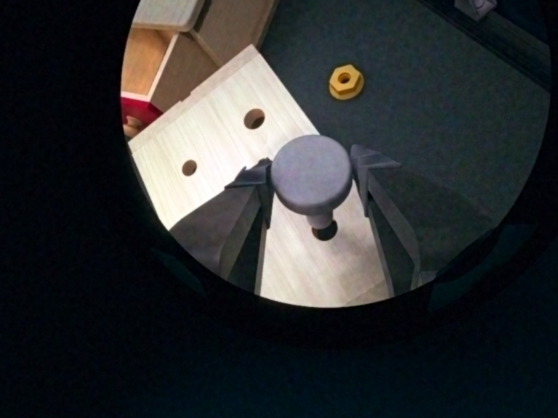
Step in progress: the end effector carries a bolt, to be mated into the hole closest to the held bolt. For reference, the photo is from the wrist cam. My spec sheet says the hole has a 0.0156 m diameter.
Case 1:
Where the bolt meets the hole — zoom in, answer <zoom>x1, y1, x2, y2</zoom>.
<zoom>240, 140, 360, 260</zoom>
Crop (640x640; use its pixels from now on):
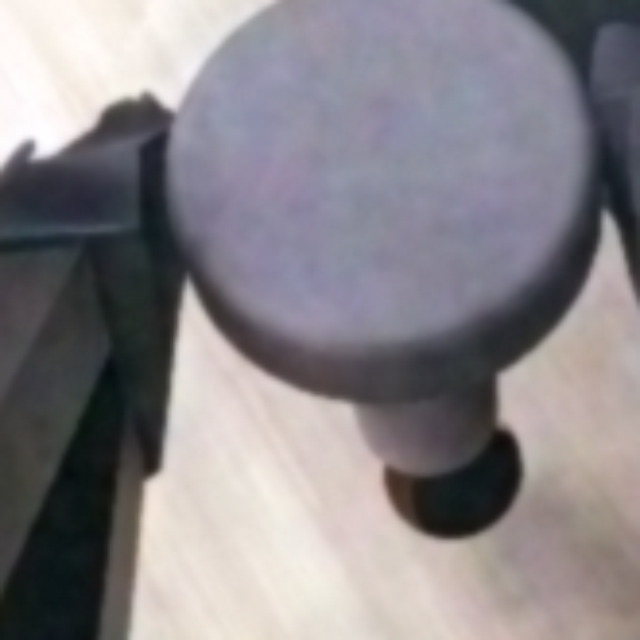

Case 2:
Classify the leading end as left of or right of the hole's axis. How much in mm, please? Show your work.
Leading end at (427, 410), hole at (452, 469)
Gap along the axis ≈ 19.1 mm
Pushed straight in, it lands at (470, 450)
Its miss has a component of 18.8 px right
Scale that way ≈ 8.89 px/mm
Offset = 18.8 / 8.89 = 2.1 mm
Final answer: 2.1 mm right

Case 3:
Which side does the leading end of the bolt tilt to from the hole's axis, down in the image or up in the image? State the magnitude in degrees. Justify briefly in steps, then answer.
Leading end at (427, 410)
50 mm back along its center line: (383, 180)
If it were straight, that would be at (267, 260)
The difference has a component of 70.4 px up in the image
At about 12.02 px/mm, that's 70.4 / 12.02 = 5.9 mm
Its tail end leans asin(5.9 / 50) = 7° that way, so its leading end points down in the image
Final answer: 7 deg down

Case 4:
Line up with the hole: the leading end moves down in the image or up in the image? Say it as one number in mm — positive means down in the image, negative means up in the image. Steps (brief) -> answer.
Leading end at (427, 410), hole at (452, 469)
Gap along the axis ≈ 19.1 mm
Pushed straight in, it lands at (470, 450)
Its miss has a component of 17.3 px up in the image
Scale that way ≈ 8.82 px/mm
Offset = 17.3 / 8.82 = 2.0 mm
Final answer: +2.0
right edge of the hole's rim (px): (522, 464)
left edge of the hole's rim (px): (384, 475)
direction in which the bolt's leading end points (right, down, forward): [0.17, 0.38, 0.91]
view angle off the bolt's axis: 21 deg
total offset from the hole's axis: 2.9 mm
